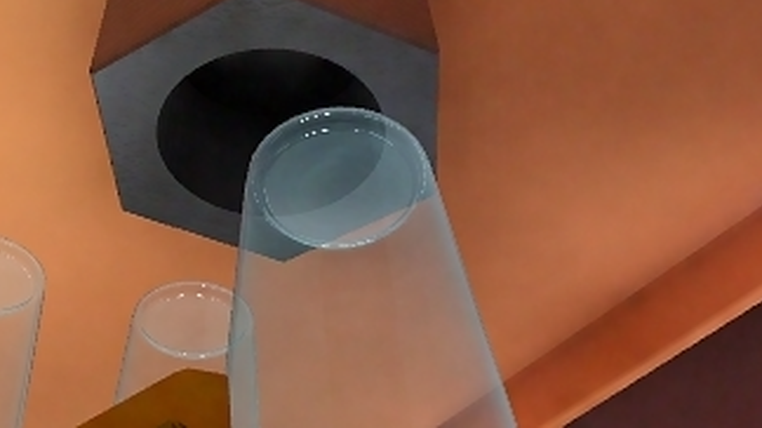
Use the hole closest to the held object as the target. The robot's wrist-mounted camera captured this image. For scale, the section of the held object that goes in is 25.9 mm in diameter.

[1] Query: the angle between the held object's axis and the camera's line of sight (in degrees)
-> 42

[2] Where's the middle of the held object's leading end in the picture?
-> (338, 180)

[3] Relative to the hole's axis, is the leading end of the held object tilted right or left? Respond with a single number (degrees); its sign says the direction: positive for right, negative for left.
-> -1

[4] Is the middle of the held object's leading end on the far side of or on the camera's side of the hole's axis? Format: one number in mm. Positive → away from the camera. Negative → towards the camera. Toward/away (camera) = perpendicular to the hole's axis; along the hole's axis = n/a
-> +6

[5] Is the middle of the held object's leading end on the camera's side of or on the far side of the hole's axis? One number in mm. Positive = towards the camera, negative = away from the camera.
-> -6

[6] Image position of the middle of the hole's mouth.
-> (270, 137)

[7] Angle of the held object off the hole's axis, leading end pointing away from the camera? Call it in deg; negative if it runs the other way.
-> +5

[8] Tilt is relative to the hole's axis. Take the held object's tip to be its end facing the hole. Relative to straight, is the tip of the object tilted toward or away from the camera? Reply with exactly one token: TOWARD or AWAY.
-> AWAY
